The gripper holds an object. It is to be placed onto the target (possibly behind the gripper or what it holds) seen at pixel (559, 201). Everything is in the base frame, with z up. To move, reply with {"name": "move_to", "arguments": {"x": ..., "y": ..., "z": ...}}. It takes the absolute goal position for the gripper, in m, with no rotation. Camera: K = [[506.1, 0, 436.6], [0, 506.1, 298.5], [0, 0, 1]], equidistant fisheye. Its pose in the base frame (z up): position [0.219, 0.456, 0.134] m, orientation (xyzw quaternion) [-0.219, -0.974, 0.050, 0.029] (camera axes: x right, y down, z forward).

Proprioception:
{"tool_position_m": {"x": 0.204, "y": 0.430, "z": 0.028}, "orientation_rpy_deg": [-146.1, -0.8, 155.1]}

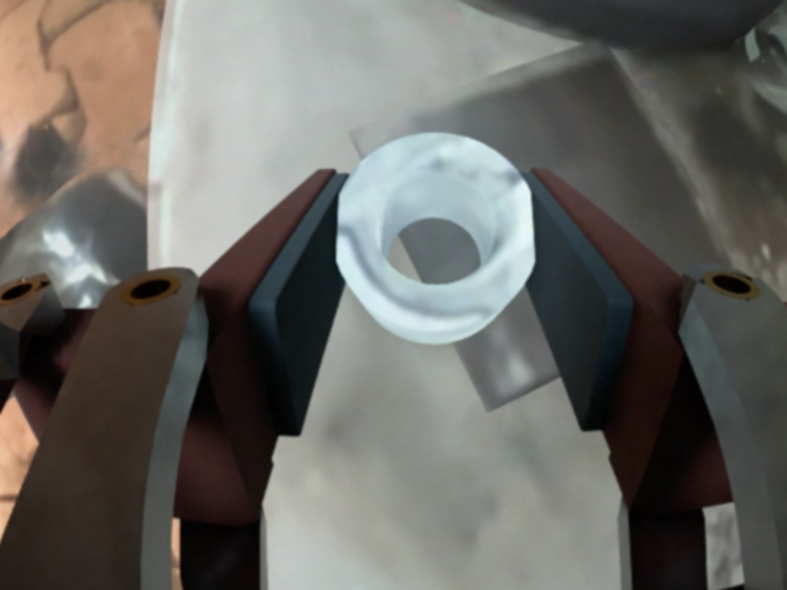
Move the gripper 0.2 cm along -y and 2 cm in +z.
{"name": "move_to", "arguments": {"x": 0.204, "y": 0.428, "z": 0.048}}
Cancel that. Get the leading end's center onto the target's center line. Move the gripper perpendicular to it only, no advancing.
{"name": "move_to", "arguments": {"x": 0.165, "y": 0.427, "z": 0.028}}
